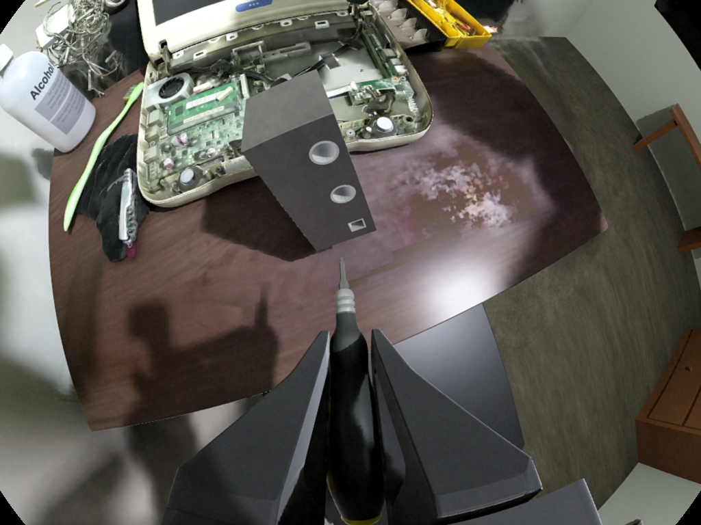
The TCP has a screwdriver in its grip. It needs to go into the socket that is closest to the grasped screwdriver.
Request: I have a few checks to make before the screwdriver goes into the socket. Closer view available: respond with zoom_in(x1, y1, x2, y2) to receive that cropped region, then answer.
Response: zoom_in(260, 150, 440, 330)
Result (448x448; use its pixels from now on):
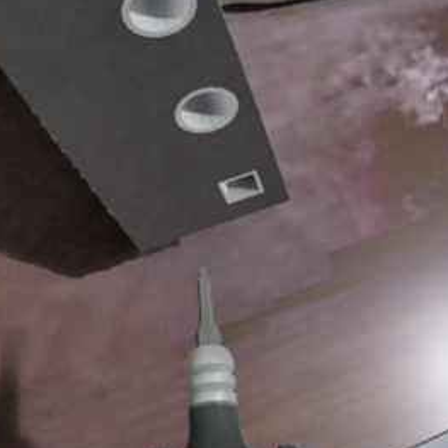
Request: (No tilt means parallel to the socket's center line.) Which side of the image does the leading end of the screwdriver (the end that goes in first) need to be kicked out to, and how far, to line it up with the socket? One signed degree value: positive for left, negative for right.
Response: 9.2°
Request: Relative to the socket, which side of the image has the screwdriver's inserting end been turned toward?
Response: Right
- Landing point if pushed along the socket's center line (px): (166, 119)
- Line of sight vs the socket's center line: 47.4°
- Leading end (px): (202, 267)
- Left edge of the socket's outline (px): (181, 117)
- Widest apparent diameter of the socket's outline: 53 px
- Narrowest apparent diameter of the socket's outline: 35 px
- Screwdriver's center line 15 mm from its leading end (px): (208, 351)
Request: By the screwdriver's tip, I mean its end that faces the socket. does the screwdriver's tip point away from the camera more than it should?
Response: no
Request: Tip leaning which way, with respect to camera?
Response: Toward the camera.
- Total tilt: 10.3°
